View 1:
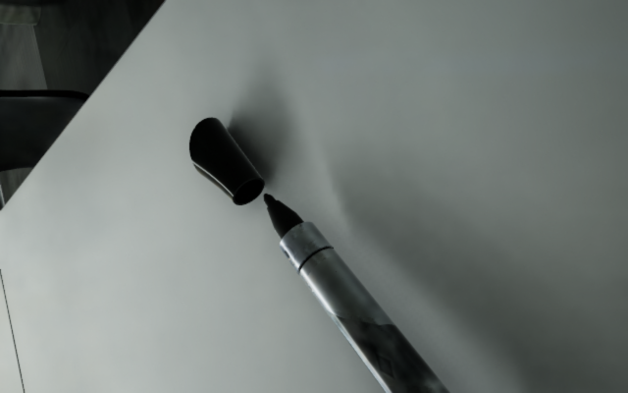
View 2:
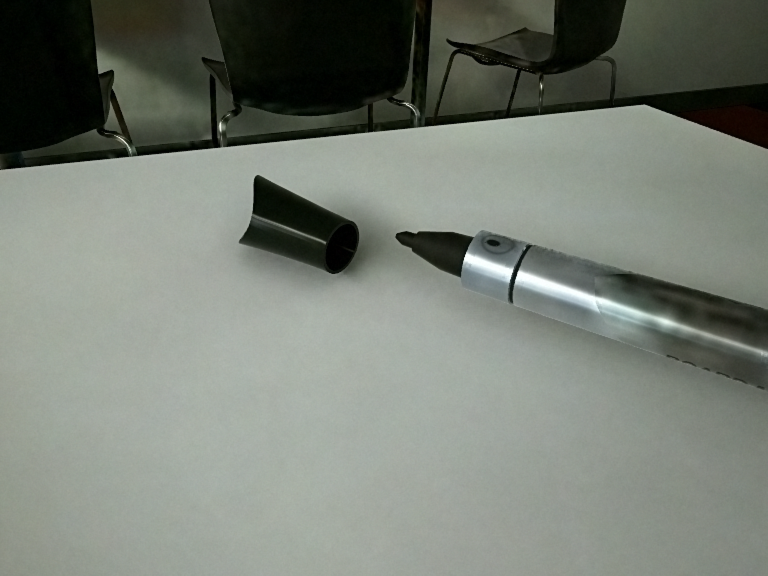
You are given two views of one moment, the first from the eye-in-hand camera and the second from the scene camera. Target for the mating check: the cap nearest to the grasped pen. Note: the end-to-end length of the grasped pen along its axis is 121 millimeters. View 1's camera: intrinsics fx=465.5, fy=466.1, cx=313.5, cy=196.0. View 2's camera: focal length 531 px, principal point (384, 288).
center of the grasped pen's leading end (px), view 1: (264, 194)
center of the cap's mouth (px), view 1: (248, 191)
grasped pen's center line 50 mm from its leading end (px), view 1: (339, 291)
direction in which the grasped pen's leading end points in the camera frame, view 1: [-0.56, -0.66, 0.51]
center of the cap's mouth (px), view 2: (341, 247)
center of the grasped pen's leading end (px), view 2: (396, 235)
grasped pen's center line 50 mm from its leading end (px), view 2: (579, 292)
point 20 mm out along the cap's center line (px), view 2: (401, 273)
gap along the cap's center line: 11 mm
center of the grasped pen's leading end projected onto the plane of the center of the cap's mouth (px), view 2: (362, 222)
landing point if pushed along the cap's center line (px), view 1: (249, 175)
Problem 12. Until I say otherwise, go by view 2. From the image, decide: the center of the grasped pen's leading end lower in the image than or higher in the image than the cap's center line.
higher
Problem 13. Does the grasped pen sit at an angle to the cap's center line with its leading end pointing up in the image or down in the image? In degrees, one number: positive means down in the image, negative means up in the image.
4
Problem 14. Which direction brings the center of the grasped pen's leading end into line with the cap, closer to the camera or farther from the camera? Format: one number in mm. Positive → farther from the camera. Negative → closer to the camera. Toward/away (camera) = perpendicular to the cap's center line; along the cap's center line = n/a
-5
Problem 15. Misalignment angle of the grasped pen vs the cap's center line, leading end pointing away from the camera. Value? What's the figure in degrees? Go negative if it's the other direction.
1
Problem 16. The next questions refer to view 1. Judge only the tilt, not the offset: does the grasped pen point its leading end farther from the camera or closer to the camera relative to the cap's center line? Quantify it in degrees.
farther, 4°
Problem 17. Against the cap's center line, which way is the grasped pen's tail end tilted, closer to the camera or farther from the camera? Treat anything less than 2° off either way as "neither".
closer
